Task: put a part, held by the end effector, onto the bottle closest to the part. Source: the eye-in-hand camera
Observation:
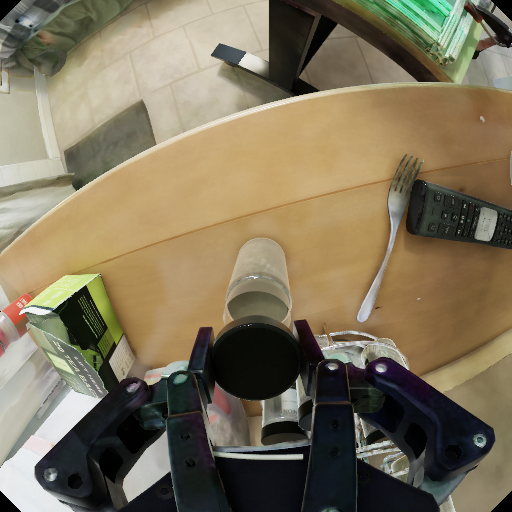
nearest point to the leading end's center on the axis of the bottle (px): [254, 345]
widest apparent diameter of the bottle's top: 59 px
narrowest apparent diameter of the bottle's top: 48 px
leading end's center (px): [255, 354]
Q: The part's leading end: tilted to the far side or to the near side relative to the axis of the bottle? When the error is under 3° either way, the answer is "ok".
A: far side
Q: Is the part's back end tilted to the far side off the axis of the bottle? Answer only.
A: no
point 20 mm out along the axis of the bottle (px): [256, 328]
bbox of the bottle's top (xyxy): [228, 282, 287, 330]
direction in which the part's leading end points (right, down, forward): [-0.02, -0.08, 1.00]
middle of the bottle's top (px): [257, 308]
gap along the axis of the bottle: 34 mm
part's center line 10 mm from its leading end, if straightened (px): [254, 368]
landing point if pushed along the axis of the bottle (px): [258, 316]
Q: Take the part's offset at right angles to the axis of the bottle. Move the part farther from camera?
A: No
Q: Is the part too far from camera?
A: Yes
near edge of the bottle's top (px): [259, 282]
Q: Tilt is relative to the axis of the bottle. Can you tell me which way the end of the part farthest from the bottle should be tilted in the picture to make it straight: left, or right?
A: Left
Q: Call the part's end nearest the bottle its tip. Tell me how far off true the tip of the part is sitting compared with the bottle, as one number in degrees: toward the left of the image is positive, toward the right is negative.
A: 3°
